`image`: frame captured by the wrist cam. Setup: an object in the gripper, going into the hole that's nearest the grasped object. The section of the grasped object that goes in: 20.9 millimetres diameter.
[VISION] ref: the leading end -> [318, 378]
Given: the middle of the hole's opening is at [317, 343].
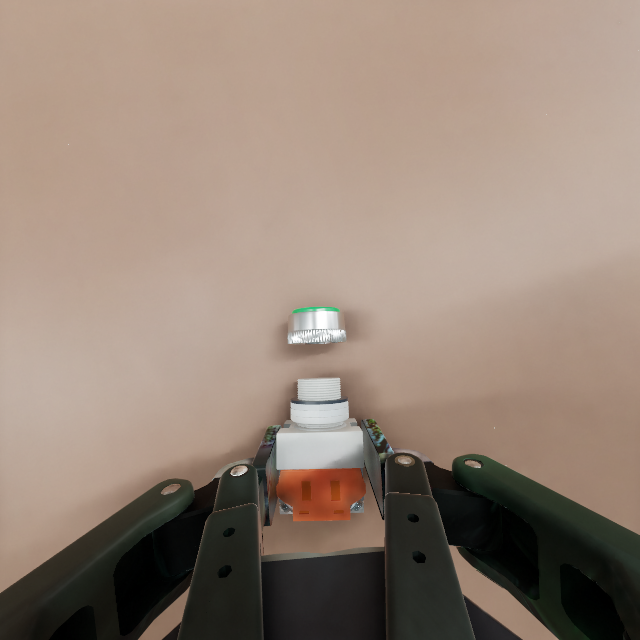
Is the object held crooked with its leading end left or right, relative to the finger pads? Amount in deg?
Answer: 3° right
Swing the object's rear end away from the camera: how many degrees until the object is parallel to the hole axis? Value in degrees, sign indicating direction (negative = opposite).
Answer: 4
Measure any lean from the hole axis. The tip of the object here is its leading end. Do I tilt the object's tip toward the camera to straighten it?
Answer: Yes.
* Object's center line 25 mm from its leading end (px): [320, 432]
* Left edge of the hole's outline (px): [295, 344]
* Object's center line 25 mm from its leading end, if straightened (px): [321, 431]
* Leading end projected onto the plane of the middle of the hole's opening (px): [317, 343]
